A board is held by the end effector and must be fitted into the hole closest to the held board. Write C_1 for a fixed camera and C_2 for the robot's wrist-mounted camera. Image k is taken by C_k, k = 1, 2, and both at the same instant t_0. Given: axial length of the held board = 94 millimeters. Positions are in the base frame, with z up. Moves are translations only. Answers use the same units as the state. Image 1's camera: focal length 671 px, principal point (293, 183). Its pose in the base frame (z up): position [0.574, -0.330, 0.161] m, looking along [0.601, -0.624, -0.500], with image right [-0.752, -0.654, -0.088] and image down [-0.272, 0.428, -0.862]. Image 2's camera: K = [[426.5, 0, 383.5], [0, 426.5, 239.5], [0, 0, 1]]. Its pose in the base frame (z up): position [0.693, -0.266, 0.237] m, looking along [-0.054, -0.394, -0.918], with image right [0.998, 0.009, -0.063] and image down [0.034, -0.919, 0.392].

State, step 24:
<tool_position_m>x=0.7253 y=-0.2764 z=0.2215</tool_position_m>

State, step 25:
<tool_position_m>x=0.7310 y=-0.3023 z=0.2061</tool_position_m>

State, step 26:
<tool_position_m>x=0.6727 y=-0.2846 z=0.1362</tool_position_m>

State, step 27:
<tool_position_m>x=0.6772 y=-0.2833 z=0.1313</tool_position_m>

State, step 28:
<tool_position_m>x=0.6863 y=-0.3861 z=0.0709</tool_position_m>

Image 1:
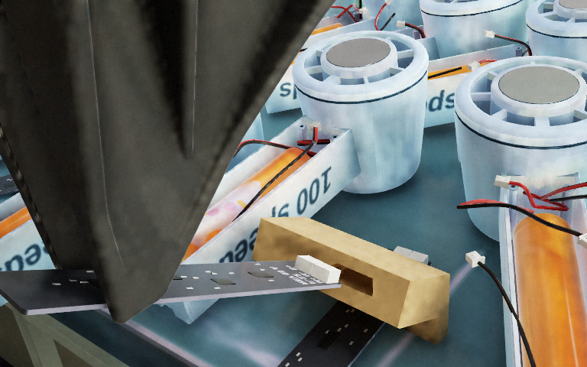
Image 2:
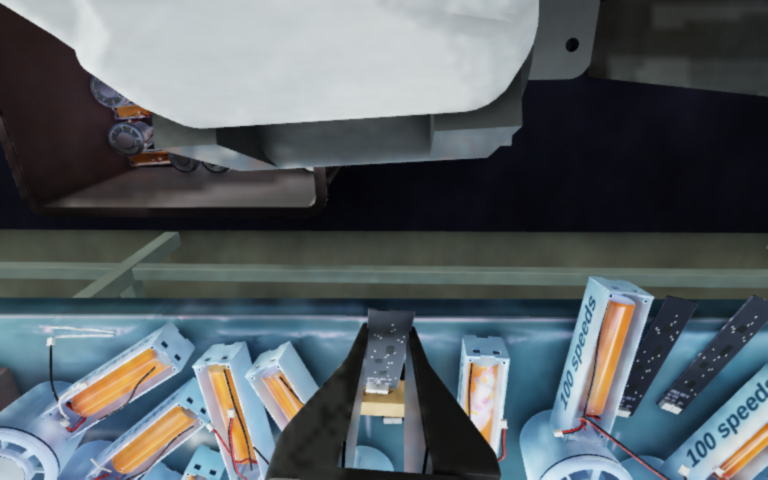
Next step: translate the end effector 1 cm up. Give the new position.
x=0.6863 y=-0.3861 z=0.0809
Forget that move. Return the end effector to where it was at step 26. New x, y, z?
x=0.6727 y=-0.2846 z=0.1362
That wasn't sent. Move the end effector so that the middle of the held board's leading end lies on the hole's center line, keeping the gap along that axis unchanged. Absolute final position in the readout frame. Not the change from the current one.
x=0.6843 y=-0.3846 z=0.0681
